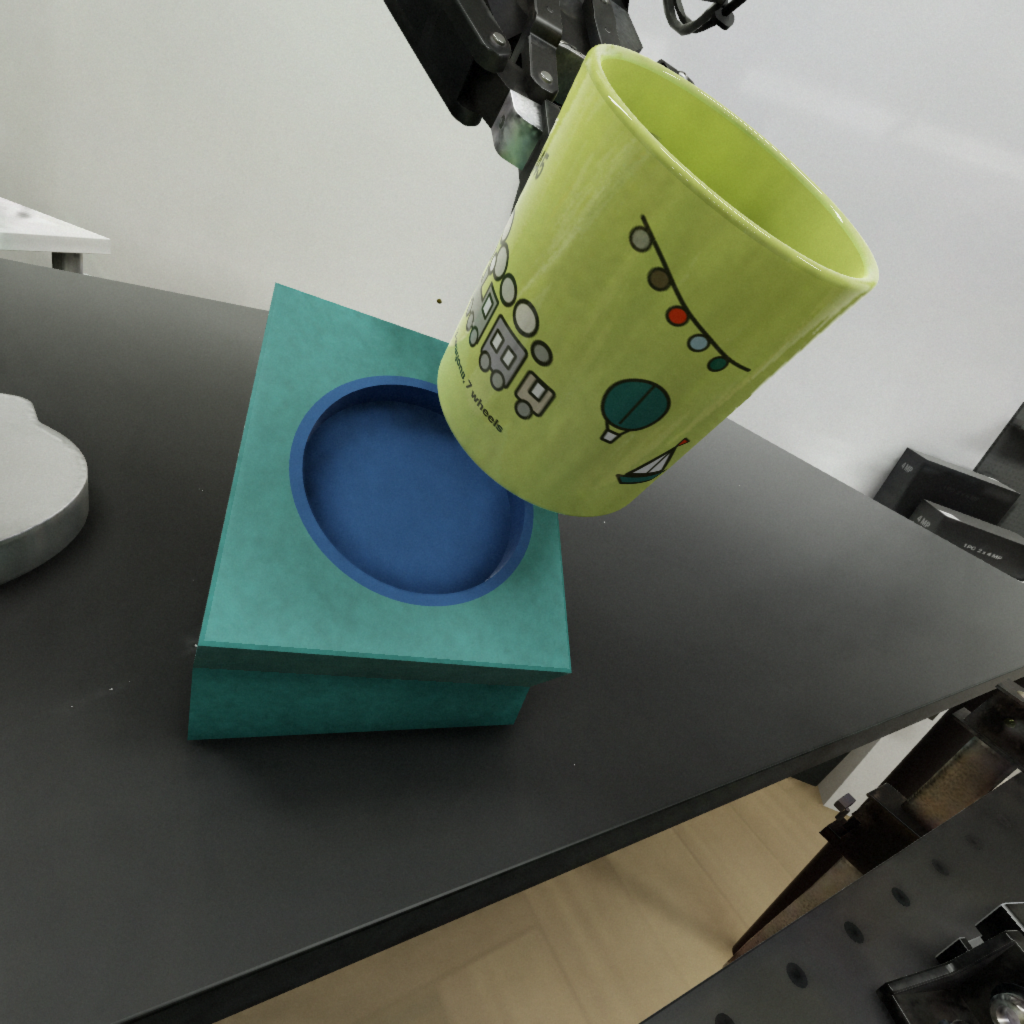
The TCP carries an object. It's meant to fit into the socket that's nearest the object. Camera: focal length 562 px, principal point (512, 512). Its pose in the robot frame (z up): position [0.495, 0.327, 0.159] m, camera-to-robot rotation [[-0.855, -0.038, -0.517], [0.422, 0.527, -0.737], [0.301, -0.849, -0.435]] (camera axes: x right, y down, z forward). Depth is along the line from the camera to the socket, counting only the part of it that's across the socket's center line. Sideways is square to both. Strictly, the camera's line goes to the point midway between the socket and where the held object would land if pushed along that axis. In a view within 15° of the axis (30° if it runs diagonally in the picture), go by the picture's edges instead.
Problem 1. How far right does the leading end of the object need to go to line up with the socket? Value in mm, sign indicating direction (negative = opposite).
-17.7

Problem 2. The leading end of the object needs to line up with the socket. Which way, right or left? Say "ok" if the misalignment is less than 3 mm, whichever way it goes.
left

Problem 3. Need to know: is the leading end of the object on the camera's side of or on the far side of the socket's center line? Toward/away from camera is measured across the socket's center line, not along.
far side

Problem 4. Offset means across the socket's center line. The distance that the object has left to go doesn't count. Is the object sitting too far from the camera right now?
Yes

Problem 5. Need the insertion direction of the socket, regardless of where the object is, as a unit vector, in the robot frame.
[0.00, -0.56, -0.83]

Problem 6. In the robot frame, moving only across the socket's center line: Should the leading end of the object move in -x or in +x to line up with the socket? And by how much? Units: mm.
33.5 mm +x

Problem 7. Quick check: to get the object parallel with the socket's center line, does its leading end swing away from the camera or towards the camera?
away

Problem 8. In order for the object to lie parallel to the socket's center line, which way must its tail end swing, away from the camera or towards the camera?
towards

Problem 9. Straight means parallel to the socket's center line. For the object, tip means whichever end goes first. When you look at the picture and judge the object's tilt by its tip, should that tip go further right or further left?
The tip should go further left.

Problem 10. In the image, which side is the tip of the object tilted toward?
Right

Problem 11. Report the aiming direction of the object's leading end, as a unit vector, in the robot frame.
[-0.01, -0.44, -0.90]

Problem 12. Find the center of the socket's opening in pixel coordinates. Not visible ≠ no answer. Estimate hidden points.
(424, 482)

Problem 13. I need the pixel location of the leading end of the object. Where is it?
(545, 419)

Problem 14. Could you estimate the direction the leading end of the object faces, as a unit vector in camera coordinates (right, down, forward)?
[-0.45, 0.53, 0.72]

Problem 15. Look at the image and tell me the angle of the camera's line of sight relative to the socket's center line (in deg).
36

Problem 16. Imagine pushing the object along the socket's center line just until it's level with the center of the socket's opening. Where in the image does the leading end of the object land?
(497, 468)

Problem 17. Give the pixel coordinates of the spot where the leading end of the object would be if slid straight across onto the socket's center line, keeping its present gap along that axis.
(465, 430)

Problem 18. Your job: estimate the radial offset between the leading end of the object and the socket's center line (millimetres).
34.6
